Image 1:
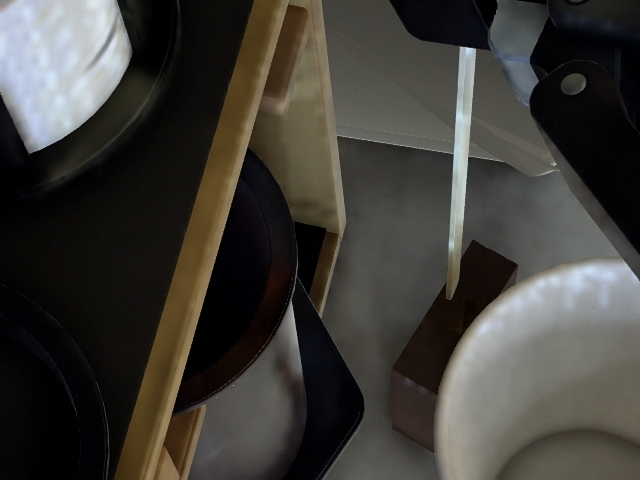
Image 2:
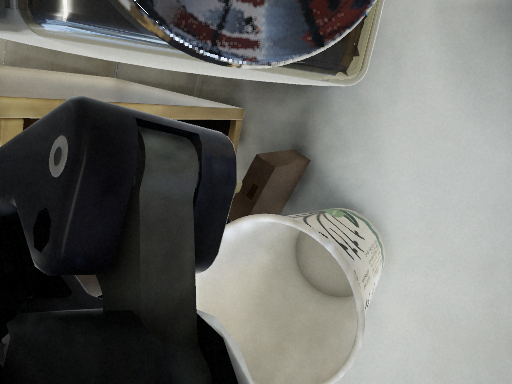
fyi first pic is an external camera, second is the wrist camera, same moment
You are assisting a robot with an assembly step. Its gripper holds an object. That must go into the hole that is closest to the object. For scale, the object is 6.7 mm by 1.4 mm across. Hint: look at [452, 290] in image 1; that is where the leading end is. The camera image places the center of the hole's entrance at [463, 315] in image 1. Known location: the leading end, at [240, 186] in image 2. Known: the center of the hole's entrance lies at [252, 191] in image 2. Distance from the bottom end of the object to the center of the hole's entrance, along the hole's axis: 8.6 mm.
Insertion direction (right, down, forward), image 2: [0.43, -0.12, 0.89]
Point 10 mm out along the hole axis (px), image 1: [464, 303]
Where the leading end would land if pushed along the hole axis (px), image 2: [247, 184]
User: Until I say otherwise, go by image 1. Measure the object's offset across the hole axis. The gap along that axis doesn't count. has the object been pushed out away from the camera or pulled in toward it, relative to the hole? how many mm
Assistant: pushed out away from the camera, 3.7 mm
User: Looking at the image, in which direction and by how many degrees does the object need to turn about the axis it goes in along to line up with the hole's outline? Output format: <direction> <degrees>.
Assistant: clockwise 10
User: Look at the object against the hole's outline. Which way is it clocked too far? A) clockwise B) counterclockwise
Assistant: B
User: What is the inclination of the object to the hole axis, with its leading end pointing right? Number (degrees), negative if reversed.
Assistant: 0
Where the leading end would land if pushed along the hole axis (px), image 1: [451, 301]
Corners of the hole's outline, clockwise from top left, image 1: [465, 296], [479, 304], [461, 333], [447, 325]
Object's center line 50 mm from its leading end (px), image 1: [456, 221]
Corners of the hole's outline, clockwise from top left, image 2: [253, 182], [258, 186], [251, 200], [245, 196]
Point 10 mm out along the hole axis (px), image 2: [244, 193]
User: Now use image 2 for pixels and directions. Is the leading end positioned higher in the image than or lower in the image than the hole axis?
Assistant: Higher
